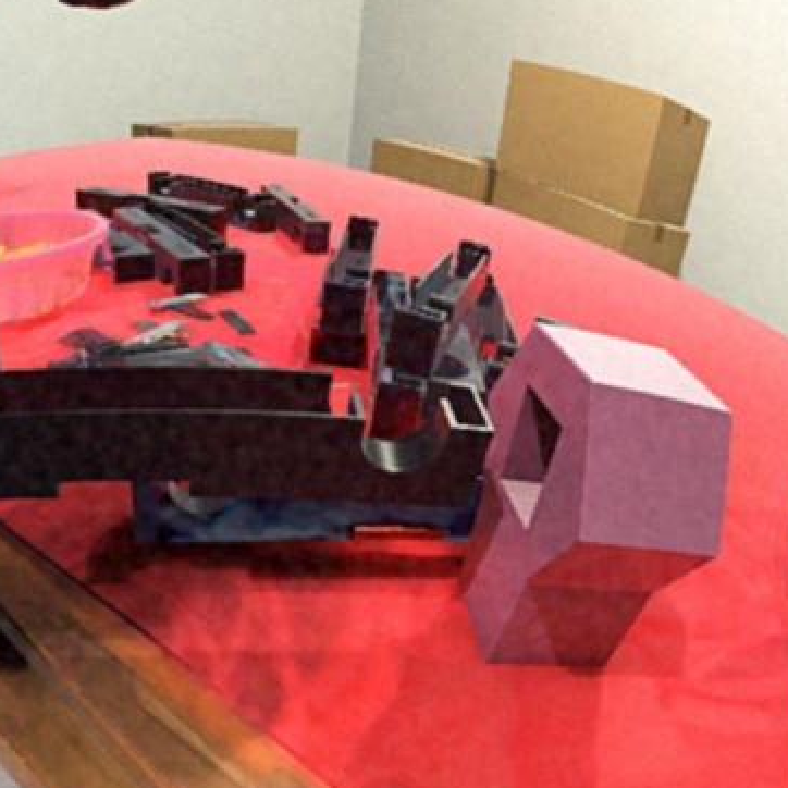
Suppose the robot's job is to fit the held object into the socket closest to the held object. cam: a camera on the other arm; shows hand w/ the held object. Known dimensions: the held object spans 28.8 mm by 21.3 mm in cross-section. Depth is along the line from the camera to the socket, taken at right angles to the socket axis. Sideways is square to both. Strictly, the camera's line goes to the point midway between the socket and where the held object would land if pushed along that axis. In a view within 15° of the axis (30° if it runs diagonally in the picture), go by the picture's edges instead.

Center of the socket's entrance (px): (528, 455)
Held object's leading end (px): (469, 447)
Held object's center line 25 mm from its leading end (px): (385, 439)
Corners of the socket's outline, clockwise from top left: (527, 383), (562, 427), (526, 530), (499, 479)
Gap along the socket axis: 14 mm

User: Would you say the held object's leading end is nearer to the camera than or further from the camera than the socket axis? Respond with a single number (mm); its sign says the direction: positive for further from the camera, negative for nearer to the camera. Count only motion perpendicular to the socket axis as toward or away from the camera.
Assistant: 9

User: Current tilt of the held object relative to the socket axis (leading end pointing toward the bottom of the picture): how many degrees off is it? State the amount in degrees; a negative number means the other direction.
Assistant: 0

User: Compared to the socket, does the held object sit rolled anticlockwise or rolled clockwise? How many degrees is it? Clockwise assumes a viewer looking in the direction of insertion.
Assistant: 9° clockwise

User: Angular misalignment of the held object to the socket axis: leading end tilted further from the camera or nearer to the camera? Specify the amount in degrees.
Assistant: 1° further
